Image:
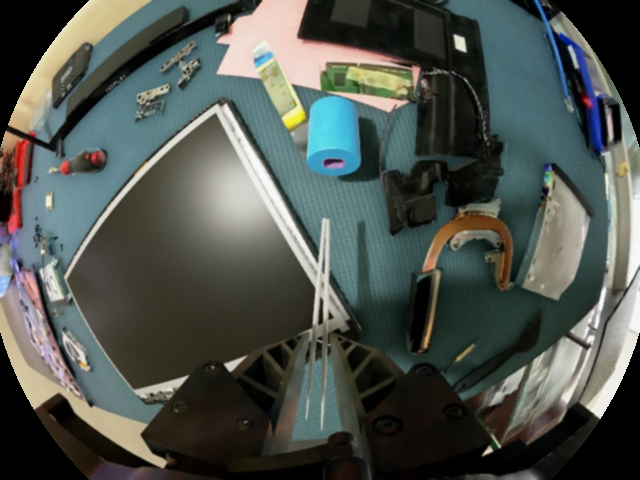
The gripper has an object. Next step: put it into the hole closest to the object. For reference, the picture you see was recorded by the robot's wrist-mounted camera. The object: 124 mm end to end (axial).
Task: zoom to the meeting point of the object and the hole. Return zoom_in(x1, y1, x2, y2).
zoom_in(250, 130, 400, 280)
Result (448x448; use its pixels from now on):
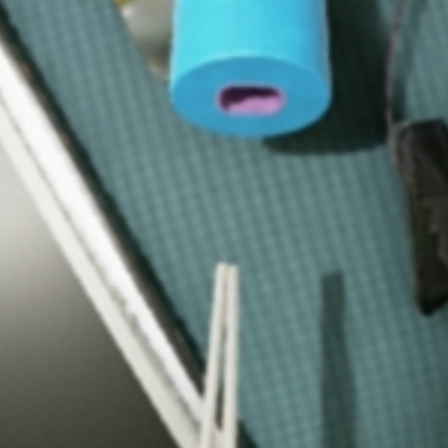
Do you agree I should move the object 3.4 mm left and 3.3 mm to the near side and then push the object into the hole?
Not yet. That move goes the wrong way. Swing the object's tail end 7° to the near side, pivoting on its leading end. Move the object 3.4 mm right and 3.3 mm to the near side. Then guide it straight in.
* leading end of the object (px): [227, 265]
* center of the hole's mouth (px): [250, 100]
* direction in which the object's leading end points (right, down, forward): [0.05, -1.00, 0.08]
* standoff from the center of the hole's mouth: 29.7 mm
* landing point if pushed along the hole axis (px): [230, 109]
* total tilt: 8°
